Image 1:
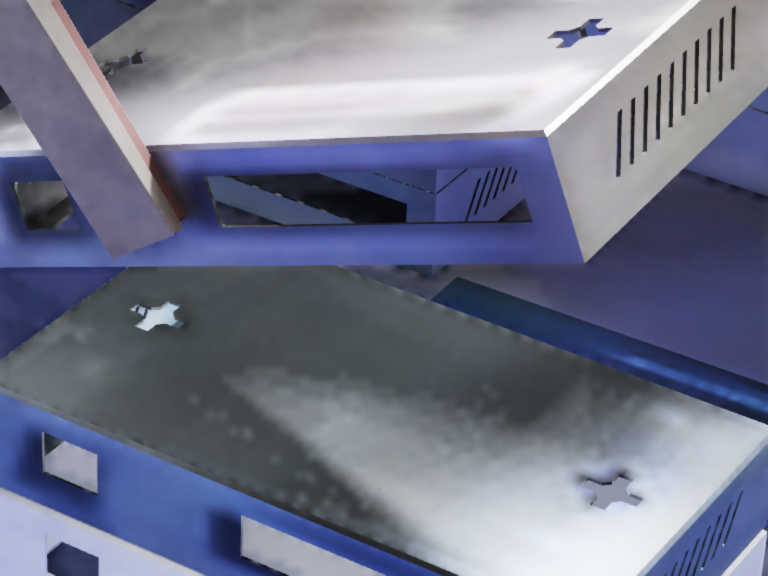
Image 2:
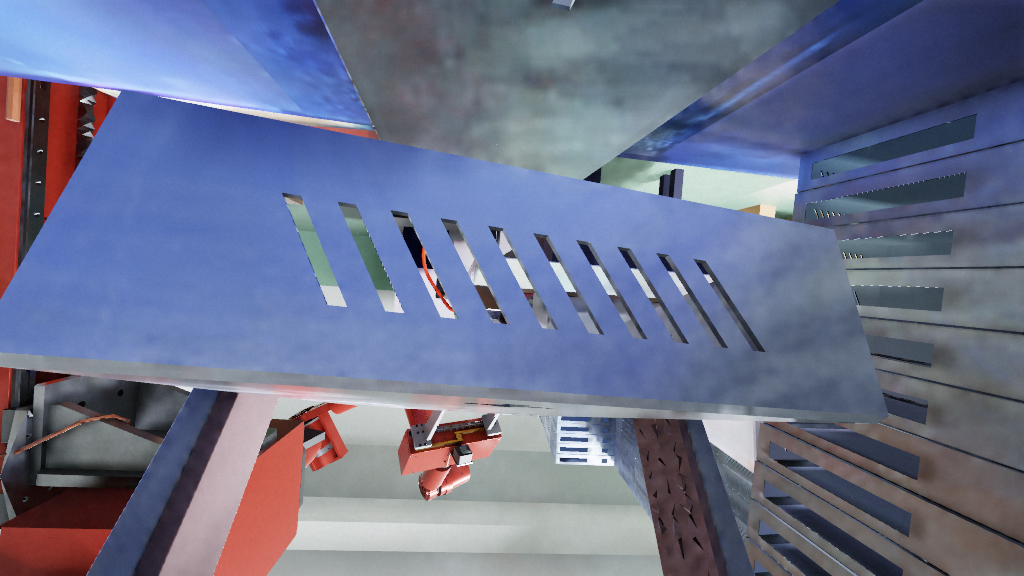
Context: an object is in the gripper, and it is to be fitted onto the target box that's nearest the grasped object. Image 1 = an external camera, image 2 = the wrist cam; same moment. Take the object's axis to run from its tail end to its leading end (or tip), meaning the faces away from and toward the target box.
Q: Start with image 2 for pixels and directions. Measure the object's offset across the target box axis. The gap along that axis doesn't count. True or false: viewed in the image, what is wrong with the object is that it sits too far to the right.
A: False

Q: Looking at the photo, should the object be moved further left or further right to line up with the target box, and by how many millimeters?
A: Further right, 6.6 mm

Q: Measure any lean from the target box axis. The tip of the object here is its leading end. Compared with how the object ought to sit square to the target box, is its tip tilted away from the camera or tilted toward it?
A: Away from the camera

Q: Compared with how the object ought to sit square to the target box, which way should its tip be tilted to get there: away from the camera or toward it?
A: Toward it

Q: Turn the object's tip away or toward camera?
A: toward
